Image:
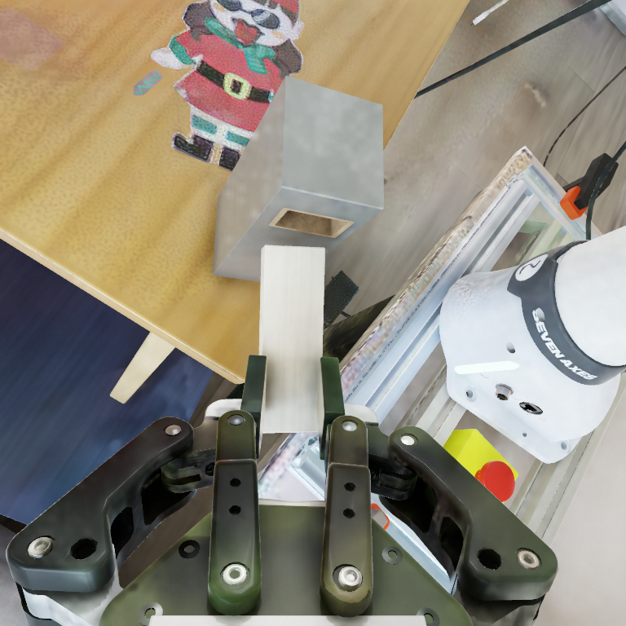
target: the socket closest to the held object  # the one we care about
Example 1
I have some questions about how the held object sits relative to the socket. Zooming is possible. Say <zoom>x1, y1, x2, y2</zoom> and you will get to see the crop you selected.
<zoom>120, 170, 440, 490</zoom>
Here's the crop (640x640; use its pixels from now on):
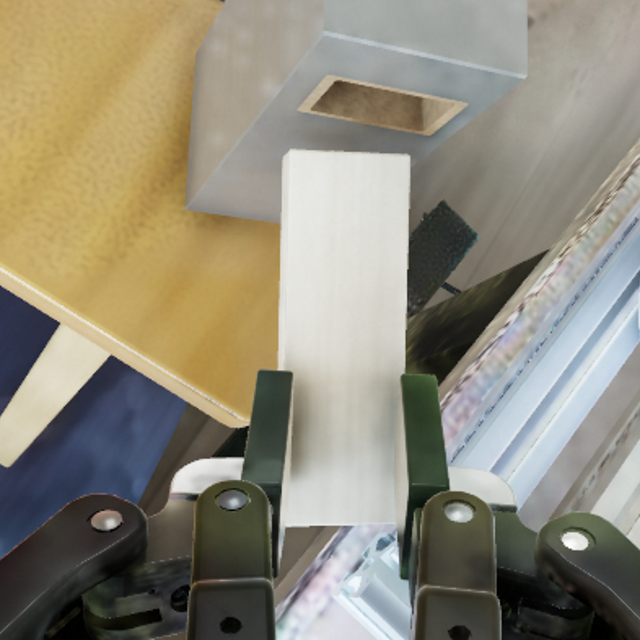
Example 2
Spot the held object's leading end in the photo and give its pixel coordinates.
(345, 154)
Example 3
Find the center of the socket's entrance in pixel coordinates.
(381, 107)
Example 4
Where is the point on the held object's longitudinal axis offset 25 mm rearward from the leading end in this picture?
(342, 276)
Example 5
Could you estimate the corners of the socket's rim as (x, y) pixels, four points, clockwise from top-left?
(336, 79), (456, 104), (422, 131), (309, 110)
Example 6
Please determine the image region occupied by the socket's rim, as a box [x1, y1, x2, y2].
[309, 79, 456, 131]
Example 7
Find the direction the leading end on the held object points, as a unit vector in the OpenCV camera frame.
[0.03, -1.00, -0.03]
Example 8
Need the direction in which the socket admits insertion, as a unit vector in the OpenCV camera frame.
[0.02, -0.97, 0.25]
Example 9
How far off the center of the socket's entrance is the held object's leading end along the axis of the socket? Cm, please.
0.74 cm
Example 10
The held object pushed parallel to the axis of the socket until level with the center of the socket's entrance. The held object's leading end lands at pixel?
(346, 121)
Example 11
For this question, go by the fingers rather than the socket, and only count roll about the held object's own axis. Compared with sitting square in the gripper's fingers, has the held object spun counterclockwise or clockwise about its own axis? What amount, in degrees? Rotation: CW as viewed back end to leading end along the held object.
7° clockwise
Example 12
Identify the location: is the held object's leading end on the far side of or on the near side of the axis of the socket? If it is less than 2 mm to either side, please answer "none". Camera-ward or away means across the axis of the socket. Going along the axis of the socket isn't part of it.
far side
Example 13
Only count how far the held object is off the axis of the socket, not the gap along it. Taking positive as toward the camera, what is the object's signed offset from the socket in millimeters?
-7.7 mm
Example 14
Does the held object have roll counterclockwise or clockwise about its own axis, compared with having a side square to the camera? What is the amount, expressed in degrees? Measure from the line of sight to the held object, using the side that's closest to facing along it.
8° clockwise
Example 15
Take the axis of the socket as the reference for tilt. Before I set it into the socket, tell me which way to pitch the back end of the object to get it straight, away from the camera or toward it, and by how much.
Toward the camera by 16°
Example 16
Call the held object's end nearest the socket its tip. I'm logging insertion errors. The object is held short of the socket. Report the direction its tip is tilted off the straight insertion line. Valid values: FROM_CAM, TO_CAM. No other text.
TO_CAM
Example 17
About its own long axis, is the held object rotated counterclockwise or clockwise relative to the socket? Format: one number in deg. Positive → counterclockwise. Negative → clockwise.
12
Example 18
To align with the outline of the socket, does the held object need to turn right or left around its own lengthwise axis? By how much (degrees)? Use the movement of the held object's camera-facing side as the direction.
12° right
